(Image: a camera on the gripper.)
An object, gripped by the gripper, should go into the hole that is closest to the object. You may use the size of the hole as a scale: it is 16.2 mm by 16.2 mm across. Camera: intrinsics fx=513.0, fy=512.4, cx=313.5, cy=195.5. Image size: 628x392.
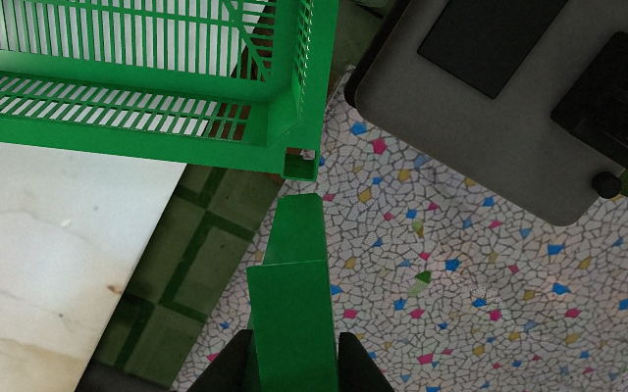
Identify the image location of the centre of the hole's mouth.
(300, 163)
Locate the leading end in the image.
(302, 210)
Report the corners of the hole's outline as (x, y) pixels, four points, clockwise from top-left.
(285, 146), (317, 150), (314, 179), (282, 176)
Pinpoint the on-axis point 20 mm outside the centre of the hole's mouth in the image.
(298, 180)
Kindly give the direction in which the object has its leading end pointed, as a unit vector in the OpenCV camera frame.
[-0.01, -0.24, 0.97]
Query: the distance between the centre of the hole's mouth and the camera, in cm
25.9 cm
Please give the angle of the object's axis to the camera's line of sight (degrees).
15
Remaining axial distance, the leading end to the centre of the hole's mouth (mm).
29.2 mm
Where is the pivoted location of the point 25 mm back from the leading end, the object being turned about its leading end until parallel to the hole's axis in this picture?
(301, 238)
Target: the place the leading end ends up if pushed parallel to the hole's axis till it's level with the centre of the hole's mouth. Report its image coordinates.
(304, 183)
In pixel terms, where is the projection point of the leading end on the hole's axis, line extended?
(297, 188)
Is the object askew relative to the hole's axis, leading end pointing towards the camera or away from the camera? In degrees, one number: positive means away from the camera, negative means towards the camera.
+13
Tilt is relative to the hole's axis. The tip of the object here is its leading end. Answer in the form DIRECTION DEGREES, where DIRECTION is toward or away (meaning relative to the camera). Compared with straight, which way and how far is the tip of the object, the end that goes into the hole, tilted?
away 13
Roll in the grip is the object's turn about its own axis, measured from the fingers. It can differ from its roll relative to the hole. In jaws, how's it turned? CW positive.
-7°
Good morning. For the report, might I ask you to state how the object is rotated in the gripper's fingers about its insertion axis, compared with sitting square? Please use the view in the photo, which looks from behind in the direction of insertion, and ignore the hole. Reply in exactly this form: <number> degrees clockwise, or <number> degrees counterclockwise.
7 degrees counterclockwise
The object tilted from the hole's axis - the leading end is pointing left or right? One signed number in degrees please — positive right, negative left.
0
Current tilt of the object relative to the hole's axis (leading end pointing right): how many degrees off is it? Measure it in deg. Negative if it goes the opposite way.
0
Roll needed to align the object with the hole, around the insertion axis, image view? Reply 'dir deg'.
cw 12
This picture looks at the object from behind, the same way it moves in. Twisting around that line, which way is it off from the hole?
Counterclockwise.
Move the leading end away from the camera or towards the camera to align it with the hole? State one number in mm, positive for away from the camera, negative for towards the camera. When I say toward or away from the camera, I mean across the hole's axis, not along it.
-10.9
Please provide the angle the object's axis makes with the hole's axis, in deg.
13
